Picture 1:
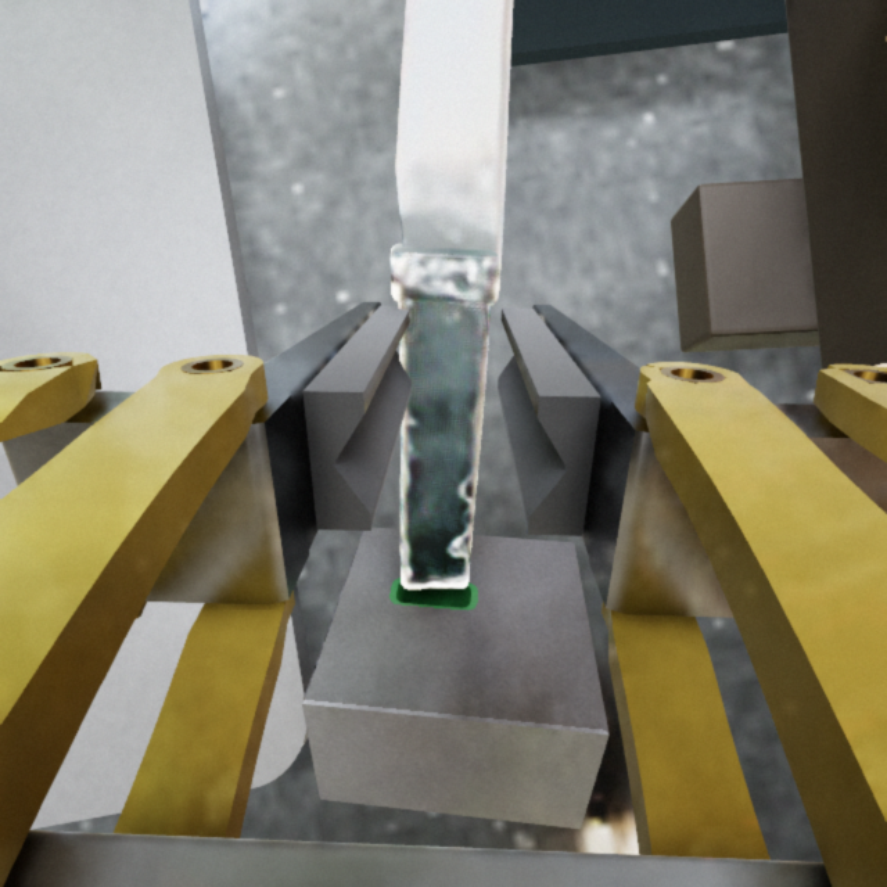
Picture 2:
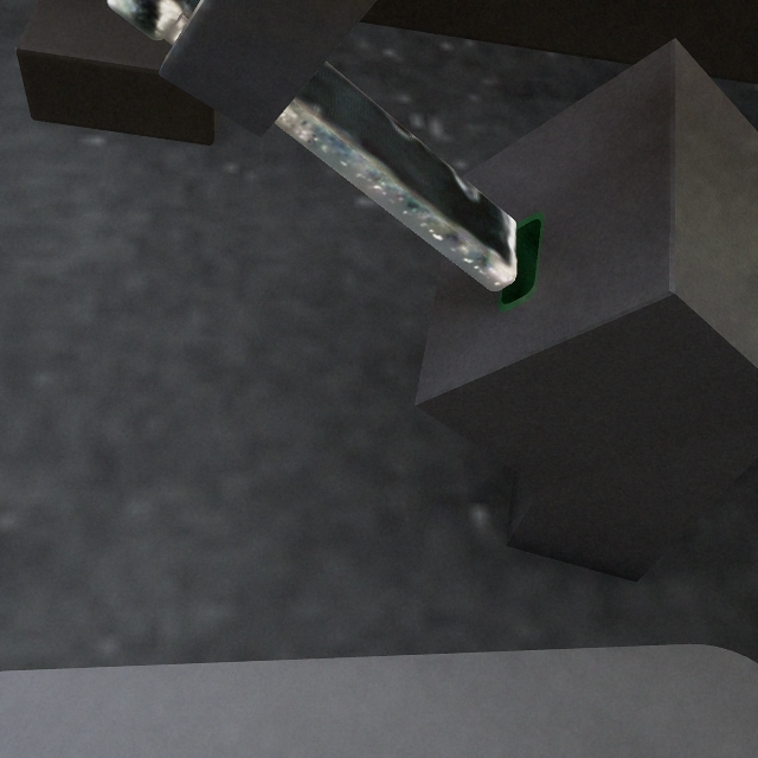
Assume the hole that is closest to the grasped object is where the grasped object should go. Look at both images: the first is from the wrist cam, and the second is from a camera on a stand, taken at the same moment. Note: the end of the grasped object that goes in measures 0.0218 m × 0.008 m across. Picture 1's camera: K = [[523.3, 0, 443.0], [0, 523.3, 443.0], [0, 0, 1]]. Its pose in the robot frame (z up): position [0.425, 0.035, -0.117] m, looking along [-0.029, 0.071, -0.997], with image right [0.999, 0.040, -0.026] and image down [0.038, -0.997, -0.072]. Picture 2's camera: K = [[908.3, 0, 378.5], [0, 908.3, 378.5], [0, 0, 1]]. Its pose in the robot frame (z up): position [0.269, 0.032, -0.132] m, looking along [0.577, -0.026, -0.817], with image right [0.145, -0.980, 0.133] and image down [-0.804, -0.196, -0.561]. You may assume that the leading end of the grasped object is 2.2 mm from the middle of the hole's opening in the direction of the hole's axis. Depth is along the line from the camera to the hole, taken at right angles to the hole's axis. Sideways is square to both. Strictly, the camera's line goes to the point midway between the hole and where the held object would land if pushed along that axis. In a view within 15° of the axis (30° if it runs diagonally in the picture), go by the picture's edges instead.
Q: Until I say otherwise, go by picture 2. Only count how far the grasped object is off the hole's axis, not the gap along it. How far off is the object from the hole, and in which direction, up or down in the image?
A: 2 mm down
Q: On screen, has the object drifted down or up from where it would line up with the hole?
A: Down
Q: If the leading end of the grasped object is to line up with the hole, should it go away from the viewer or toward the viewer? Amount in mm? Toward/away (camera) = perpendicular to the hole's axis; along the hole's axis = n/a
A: 1 mm toward
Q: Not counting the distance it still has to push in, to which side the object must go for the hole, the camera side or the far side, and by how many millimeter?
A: To the camera side, 1 mm.
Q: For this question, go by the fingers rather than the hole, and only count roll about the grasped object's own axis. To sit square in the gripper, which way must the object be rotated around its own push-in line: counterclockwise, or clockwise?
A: It must be rotated clockwise, by 4.8 degrees.
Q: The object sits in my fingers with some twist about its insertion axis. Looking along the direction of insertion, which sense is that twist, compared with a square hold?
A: Counterclockwise
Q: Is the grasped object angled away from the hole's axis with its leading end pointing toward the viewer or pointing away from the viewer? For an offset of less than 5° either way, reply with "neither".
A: neither
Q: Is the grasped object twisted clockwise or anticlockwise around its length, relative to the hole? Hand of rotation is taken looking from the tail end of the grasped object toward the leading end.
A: Anticlockwise
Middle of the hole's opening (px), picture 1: (433, 593)
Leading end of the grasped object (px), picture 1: (434, 583)
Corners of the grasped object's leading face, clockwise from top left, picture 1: (402, 575), (466, 575), (468, 591), (401, 592)
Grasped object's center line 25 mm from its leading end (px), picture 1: (436, 521)
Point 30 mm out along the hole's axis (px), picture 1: (434, 518)
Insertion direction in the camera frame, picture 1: [-0.02, 0.86, 0.50]
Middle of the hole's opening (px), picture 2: (521, 260)
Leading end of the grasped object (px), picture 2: (508, 259)
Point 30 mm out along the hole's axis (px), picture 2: (431, 187)
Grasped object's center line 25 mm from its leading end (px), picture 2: (432, 198)
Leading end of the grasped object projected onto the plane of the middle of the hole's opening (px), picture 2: (514, 264)
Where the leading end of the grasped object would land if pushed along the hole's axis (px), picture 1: (434, 588)
